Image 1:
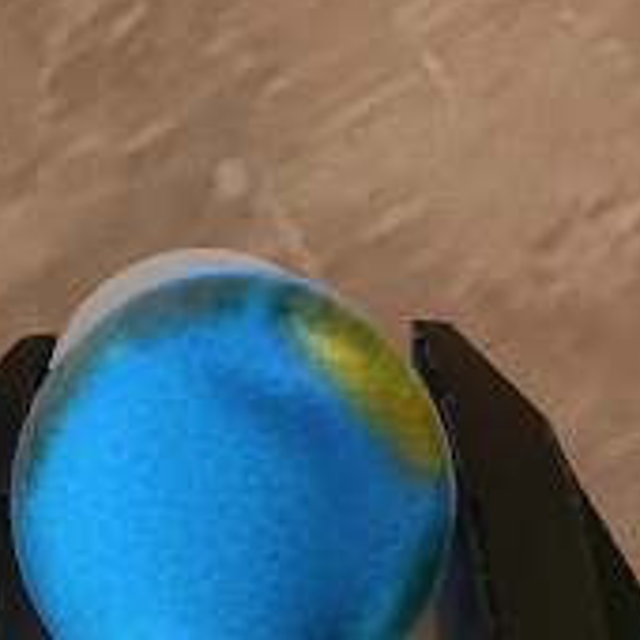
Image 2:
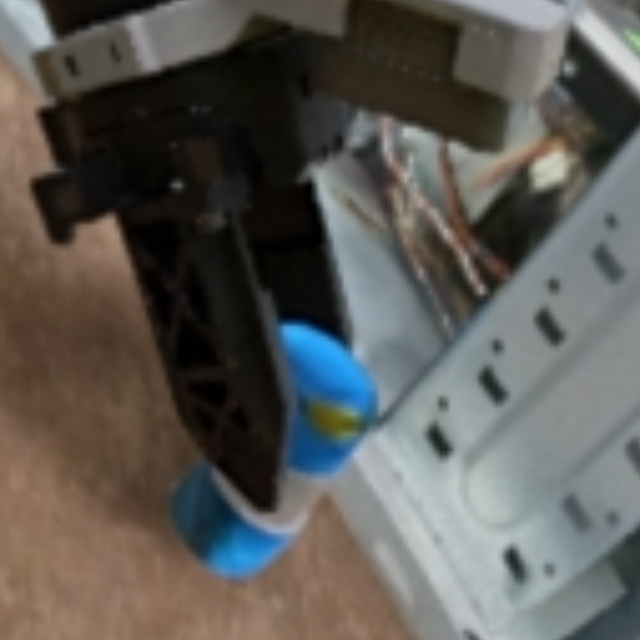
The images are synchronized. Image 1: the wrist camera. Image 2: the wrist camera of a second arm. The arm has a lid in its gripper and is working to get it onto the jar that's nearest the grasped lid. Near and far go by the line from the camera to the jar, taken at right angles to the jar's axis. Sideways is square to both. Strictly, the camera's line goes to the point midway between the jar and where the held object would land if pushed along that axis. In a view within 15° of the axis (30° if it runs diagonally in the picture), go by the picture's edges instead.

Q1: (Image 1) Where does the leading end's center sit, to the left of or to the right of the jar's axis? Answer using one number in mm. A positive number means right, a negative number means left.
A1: 4.0

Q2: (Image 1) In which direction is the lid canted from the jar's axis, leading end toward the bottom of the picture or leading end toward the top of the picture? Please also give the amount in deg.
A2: Up, 6.7 deg

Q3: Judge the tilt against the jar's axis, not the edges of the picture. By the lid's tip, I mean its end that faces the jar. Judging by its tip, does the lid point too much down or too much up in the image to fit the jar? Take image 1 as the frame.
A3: up

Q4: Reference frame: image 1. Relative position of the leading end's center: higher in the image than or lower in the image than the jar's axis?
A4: Lower

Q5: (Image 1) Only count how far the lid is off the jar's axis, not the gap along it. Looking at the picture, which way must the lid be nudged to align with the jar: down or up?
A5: Up

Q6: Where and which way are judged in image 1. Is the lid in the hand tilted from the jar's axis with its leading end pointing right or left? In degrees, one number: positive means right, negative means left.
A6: -0.5

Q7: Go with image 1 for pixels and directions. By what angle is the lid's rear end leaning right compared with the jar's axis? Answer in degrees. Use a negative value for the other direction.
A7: 0.5
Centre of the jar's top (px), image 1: (193, 410)
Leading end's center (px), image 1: (236, 461)
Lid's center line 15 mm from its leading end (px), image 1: (233, 495)
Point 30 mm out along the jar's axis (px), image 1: (169, 417)
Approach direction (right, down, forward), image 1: [0.02, 0.19, 0.98]
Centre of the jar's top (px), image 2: (297, 442)
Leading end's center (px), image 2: (288, 425)
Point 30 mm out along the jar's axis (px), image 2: (367, 365)
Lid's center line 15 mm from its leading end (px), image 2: (317, 382)
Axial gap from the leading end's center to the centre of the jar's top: 4.1 mm
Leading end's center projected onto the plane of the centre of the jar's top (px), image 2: (279, 436)
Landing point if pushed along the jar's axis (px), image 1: (237, 459)
